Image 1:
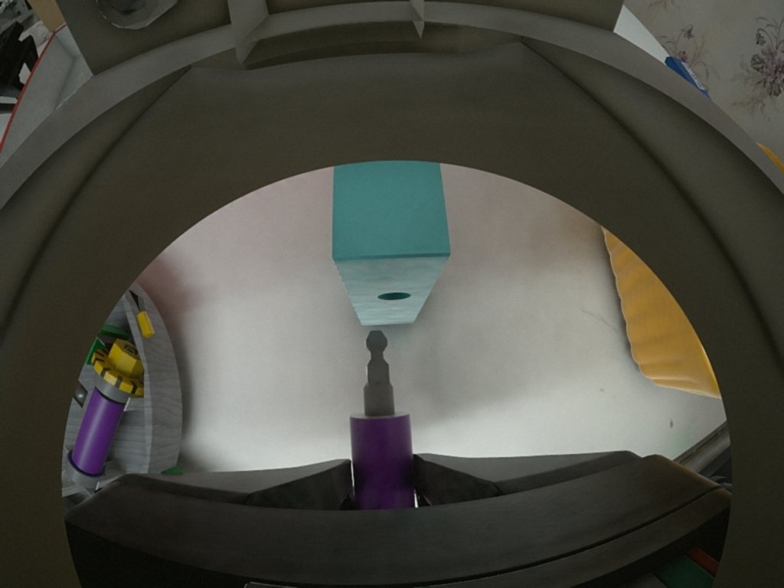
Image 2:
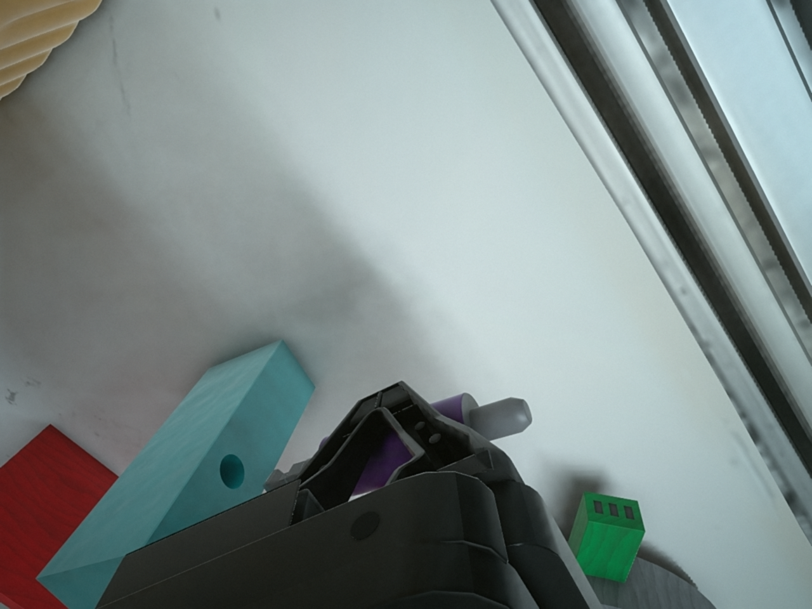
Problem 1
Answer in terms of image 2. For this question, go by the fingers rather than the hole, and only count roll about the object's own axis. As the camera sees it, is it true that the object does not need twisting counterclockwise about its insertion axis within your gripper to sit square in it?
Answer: No

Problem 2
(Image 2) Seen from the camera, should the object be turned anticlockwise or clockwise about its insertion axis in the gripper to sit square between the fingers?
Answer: Anticlockwise

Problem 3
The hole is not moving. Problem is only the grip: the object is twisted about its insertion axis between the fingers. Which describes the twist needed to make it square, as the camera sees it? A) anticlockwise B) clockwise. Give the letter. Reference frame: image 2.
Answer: A

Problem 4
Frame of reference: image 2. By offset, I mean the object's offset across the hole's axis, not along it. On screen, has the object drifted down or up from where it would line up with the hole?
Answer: Down

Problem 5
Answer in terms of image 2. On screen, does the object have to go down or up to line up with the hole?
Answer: Up
